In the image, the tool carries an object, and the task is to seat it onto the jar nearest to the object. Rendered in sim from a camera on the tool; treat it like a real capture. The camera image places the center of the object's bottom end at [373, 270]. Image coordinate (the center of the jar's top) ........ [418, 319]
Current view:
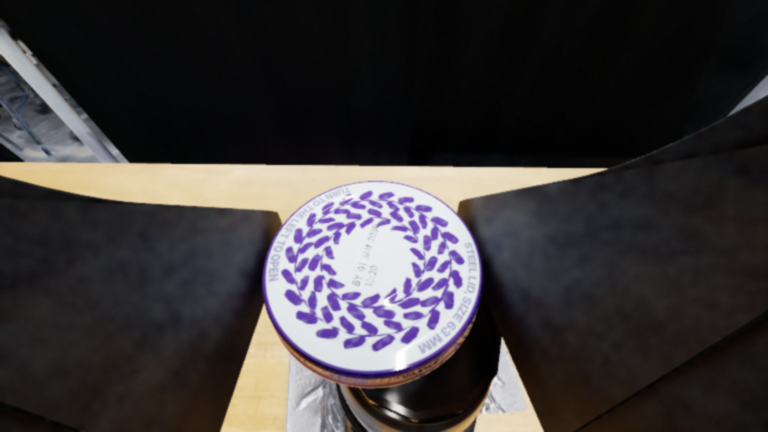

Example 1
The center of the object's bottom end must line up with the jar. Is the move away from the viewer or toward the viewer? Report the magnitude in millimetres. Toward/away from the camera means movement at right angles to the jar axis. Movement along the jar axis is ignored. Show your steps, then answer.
Lower end at [373, 270], jar at [418, 319]
Gap along the axis ≈ 22.7 mm
Pushed straight on, it lands at [376, 298]
Its miss has a component of 17.3 px away from the viewer
Scale that way ≈ 2.6 px/mm
Offset = 17.3 / 2.6 = 6.7 mm
Answer: 6.7 mm toward

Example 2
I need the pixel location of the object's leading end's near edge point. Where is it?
[358, 388]

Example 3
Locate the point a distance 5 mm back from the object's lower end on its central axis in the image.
[373, 262]

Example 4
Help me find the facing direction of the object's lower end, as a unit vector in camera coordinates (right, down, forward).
[0.01, 0.63, 0.77]

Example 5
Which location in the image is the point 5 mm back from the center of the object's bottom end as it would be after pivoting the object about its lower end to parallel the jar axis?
[373, 262]

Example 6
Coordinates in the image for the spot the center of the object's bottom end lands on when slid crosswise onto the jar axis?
[424, 293]

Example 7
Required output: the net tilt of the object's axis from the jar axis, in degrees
1
